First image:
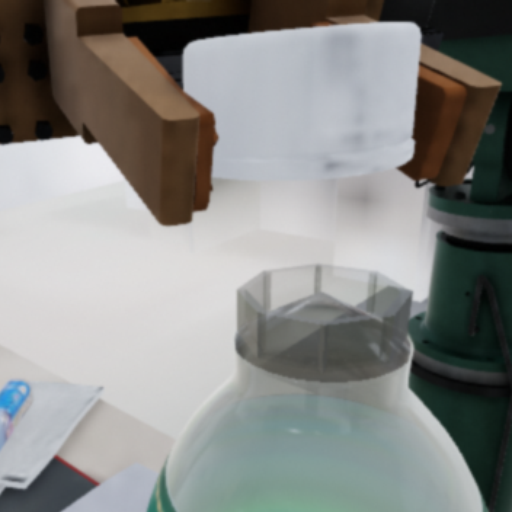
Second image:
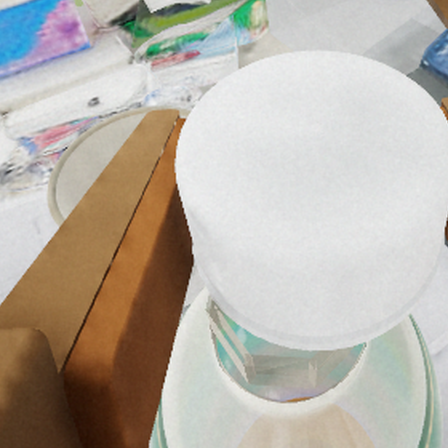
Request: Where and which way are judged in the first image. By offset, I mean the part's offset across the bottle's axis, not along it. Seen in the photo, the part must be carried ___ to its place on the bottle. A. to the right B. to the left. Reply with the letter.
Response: A

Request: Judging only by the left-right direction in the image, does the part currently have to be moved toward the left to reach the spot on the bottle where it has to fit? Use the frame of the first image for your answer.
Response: No

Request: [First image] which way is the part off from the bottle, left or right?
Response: left
